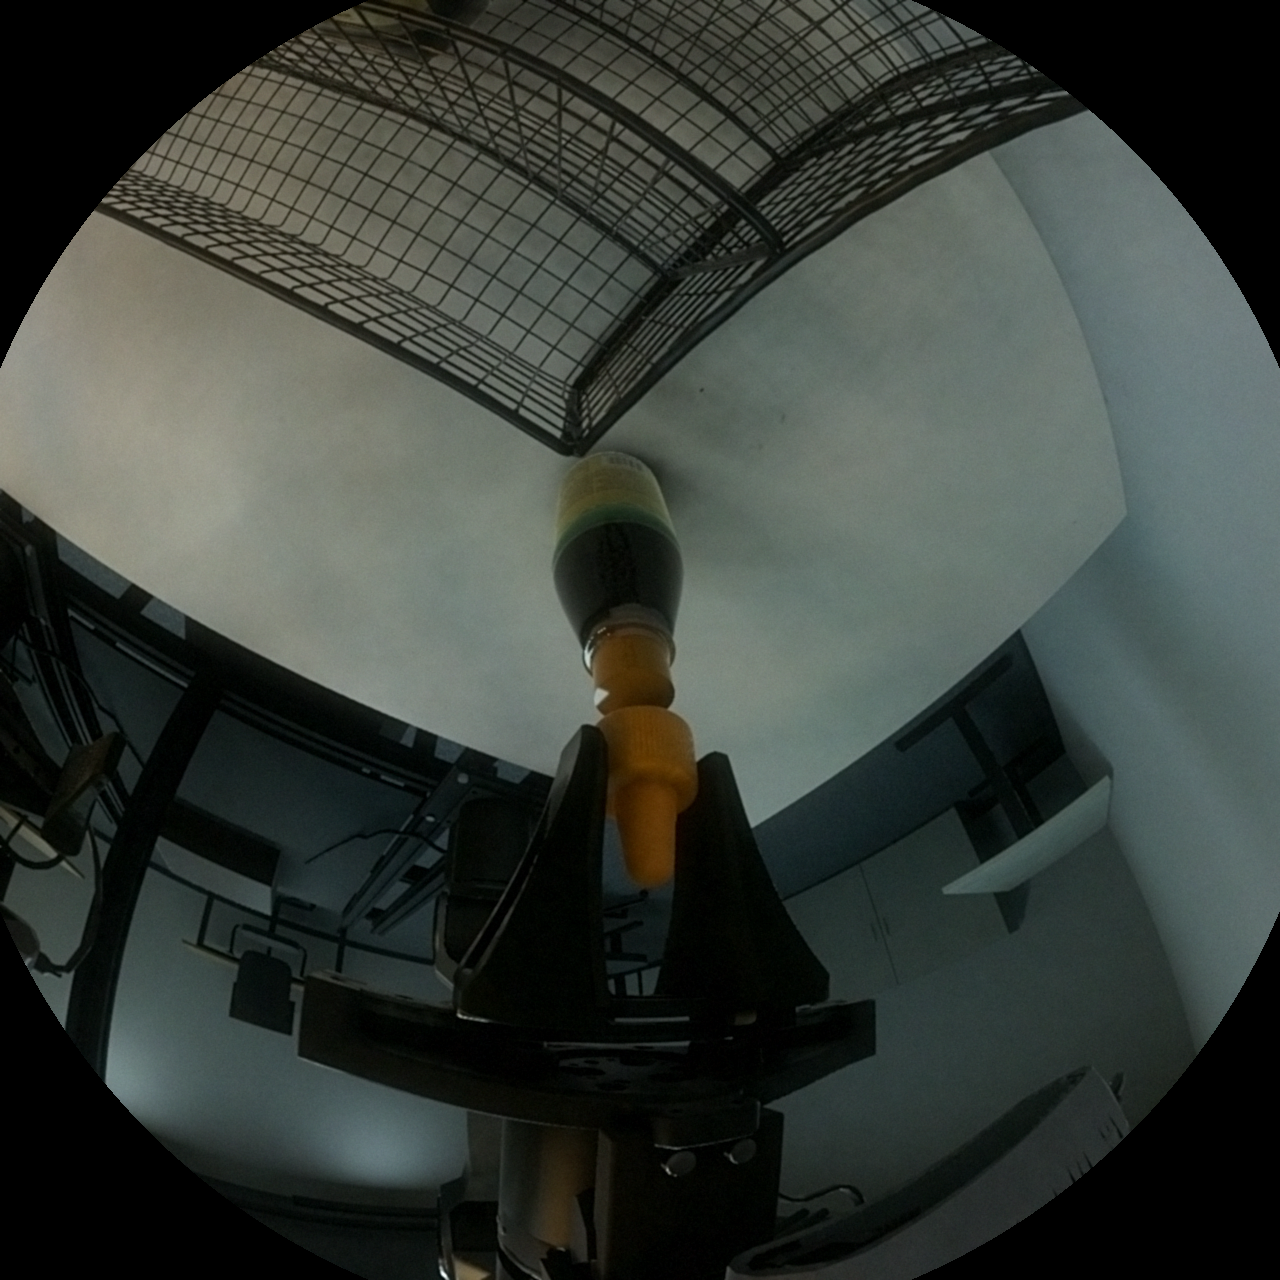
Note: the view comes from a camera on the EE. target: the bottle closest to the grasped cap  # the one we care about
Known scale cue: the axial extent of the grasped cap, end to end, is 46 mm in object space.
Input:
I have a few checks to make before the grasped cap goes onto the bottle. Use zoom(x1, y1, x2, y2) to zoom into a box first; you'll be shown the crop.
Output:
zoom(480, 630, 840, 990)
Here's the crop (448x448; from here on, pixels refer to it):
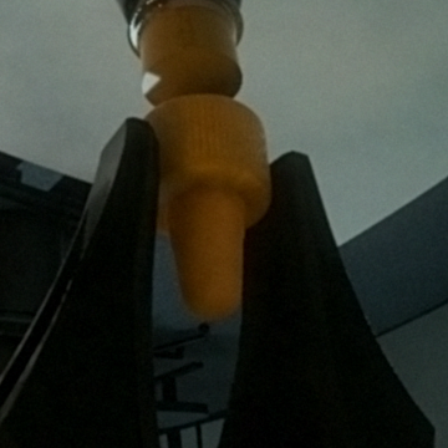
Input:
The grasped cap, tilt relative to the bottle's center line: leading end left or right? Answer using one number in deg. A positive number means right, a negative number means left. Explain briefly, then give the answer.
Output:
Leading end at [199, 138]
30 mm back along its center line: [207, 246]
If it were straight, that would be at [214, 250]
The difference has a component of 6.2 px left
At about 4.8 px/mm, that's 6.2 / 4.8 = 1.3 mm
Its back end leans asin(1.3 / 30) = 2° that way, so its leading end points right
So: 2
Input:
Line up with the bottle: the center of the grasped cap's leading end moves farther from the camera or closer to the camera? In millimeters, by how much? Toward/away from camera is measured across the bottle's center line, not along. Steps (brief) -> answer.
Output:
Leading end at [199, 138], bottle at [192, 84]
Gap along the axis ≈ 13.6 mm
Pushed straight on, it lands at [193, 96]
Its miss has a component of 11.7 px farther from the camera
Scale that way ≈ 2.59 px/mm
Offset = 11.7 / 2.59 = 4.5 mm
So: closer, 4.5 mm
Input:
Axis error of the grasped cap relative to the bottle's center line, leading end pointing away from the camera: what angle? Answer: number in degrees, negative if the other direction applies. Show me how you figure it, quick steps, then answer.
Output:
If it were straight, the grasped cap would be seen about 54° from end-on
It's seen about 50° from end-on
Its back end leans 54 - 50 = 4° closer to the camera, so its leading end points farther from the camera
So: 4
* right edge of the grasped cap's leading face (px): [264, 131]
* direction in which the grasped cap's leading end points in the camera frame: [-0.06, -0.61, 0.79]
